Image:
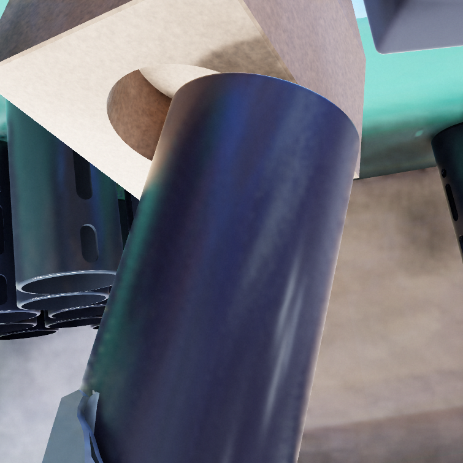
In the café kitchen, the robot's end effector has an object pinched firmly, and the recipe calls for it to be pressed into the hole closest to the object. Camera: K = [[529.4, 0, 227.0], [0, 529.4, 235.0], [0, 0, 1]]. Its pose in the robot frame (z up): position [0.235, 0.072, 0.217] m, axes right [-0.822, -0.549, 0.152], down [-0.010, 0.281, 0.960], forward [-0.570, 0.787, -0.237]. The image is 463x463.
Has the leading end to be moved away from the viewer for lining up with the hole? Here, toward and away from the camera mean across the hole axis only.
Yes
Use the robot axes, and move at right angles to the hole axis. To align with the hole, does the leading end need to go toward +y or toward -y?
+y
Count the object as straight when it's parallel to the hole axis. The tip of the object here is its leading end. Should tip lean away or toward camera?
away
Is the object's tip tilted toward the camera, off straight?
Yes.
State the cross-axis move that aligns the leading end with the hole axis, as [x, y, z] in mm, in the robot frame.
[10.5, 21.2, -4.1]
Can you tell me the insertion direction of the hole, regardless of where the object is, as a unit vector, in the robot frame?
[-0.36, 0.00, -0.93]
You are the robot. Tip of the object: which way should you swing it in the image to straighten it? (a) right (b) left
b
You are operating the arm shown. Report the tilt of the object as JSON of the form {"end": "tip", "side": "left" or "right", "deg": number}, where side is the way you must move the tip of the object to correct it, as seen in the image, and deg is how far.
{"end": "tip", "side": "left", "deg": 4}
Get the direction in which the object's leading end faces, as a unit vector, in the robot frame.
[-0.35, -0.17, -0.92]
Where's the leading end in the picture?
[263, 129]
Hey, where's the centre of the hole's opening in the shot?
[193, 128]
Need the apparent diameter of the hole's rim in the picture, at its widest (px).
179
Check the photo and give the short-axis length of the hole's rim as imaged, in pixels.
106
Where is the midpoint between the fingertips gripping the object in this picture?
[172, 388]
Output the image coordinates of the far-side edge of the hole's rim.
[189, 174]
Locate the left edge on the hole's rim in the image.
[106, 111]
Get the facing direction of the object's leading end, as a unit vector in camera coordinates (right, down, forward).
[0.24, -0.93, 0.28]
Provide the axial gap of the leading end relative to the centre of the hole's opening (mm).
5.7
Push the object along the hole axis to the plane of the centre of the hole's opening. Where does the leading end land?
[266, 113]
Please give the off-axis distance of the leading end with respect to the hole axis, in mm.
24.0
